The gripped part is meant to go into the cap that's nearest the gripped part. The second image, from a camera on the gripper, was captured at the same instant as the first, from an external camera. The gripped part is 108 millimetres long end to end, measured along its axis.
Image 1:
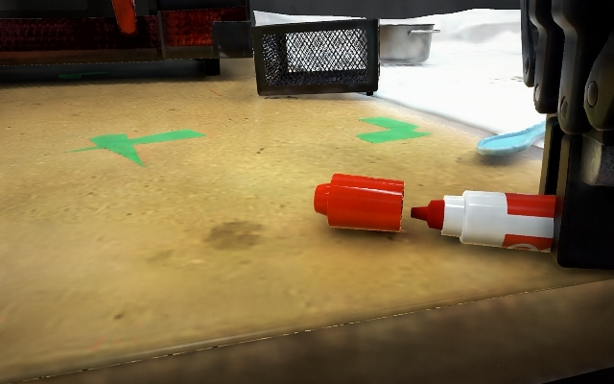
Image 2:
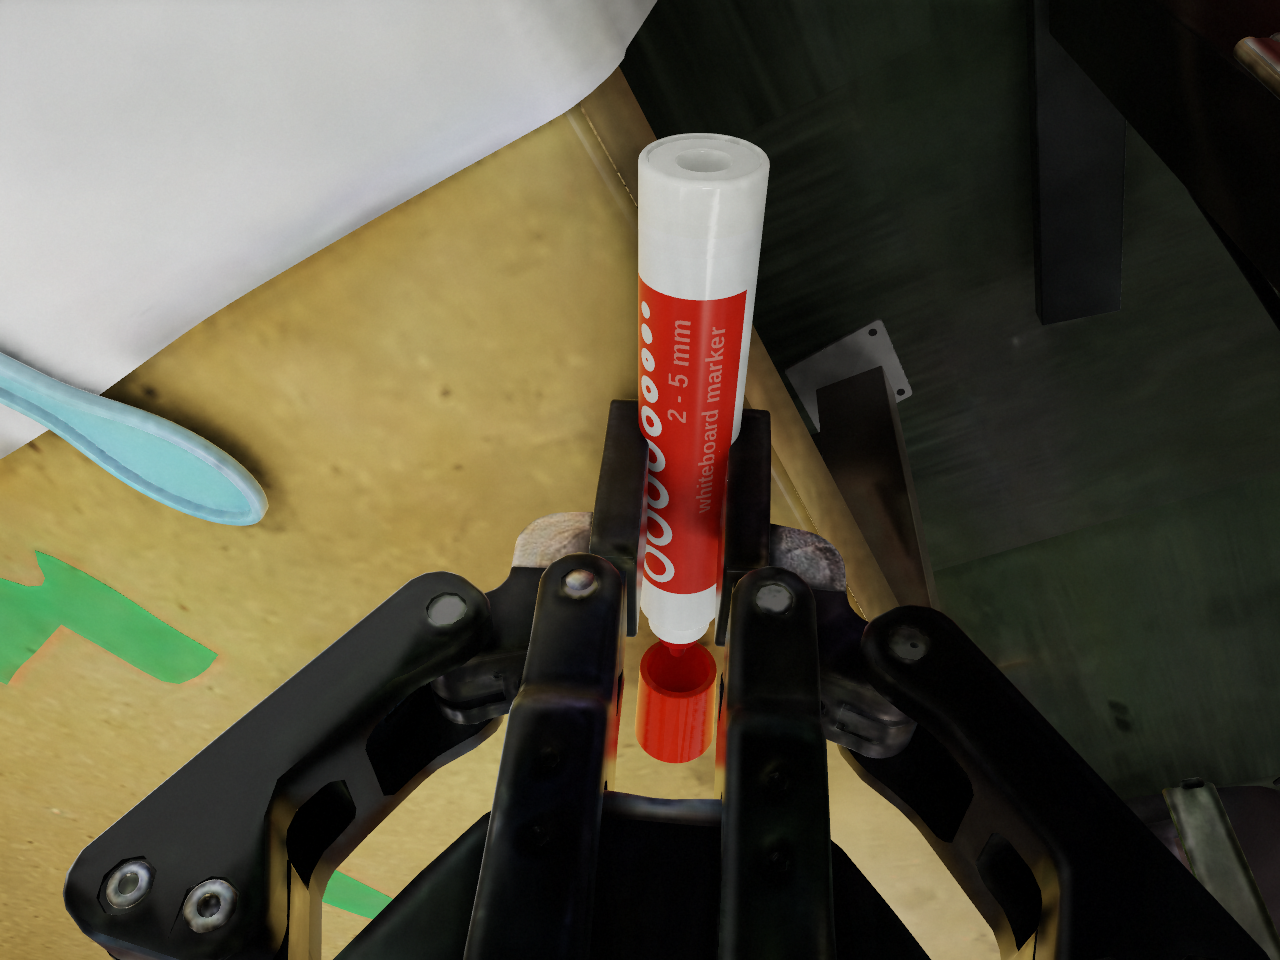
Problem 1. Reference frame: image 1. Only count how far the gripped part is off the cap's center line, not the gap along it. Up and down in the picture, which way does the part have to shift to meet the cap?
Up
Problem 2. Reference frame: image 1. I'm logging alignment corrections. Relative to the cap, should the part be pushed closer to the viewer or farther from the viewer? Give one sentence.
It should be pushed closer to the viewer.
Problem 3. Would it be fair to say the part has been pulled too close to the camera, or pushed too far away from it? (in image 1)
pushed
